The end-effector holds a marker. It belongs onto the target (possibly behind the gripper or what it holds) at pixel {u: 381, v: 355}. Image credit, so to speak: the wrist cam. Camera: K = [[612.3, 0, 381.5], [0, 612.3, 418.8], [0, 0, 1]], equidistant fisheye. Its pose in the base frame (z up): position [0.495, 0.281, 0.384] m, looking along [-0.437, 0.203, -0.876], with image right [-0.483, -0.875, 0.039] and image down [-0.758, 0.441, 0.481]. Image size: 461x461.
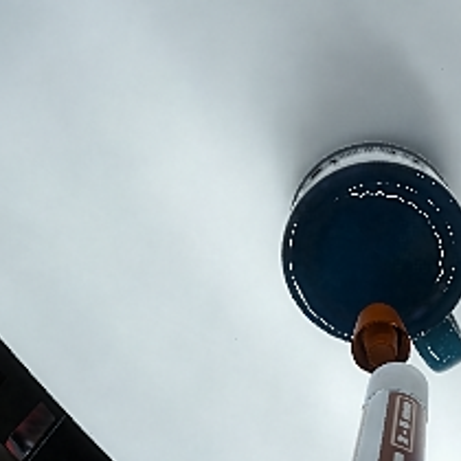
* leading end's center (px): (398, 389)
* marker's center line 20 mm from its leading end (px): (393, 425)
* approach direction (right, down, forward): [-0.04, -0.48, 0.88]
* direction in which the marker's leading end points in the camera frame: [0.09, -0.52, 0.85]
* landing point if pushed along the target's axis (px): (396, 373)
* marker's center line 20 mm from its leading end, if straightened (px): (403, 422)

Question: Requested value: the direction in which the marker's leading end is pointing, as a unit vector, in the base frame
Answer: [-0.02, -0.13, -0.99]

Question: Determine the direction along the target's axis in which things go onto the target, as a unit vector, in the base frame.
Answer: [0.00, 0.00, -1.00]

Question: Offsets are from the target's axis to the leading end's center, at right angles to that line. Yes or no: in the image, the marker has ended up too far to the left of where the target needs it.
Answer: No

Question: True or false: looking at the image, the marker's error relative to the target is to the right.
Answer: True

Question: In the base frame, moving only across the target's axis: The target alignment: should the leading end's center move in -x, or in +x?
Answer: +x

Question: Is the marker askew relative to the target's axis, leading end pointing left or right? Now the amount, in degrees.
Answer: 8° right

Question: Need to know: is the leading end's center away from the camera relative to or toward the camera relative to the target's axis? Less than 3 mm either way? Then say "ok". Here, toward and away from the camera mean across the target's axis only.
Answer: away
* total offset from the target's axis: 7.6 mm
